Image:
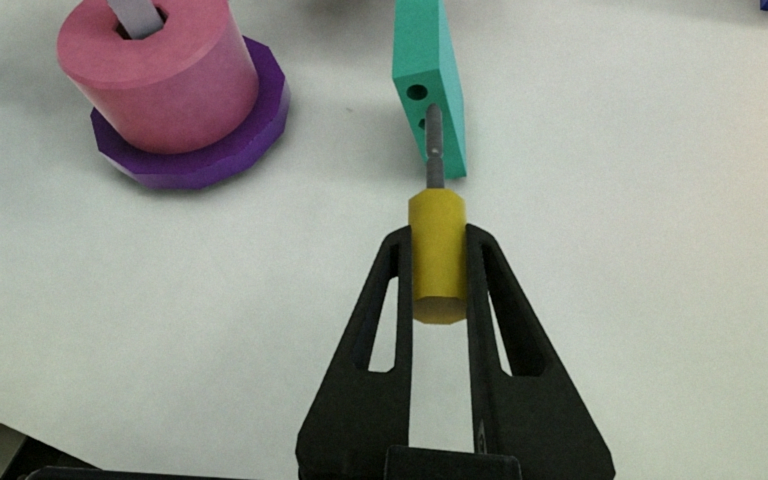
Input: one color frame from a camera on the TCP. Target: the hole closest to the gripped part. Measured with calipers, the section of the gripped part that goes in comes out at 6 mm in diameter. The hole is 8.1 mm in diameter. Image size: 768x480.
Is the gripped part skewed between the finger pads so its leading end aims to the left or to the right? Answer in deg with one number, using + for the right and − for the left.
-1
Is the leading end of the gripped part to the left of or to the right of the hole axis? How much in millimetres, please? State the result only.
Right, 6.0 mm
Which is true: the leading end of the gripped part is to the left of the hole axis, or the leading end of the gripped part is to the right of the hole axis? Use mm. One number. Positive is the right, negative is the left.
6.0
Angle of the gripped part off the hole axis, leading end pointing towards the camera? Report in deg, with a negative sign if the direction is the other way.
-8
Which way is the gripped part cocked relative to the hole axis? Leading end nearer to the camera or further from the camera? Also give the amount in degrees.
Further, 8 deg
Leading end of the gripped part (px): [433, 106]
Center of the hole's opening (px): [417, 92]
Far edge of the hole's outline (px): [417, 100]
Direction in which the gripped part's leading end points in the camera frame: [0.05, -0.82, 0.57]
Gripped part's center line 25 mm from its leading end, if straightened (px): [433, 161]
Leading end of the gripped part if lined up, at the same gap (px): [416, 107]
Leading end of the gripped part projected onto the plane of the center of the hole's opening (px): [433, 91]
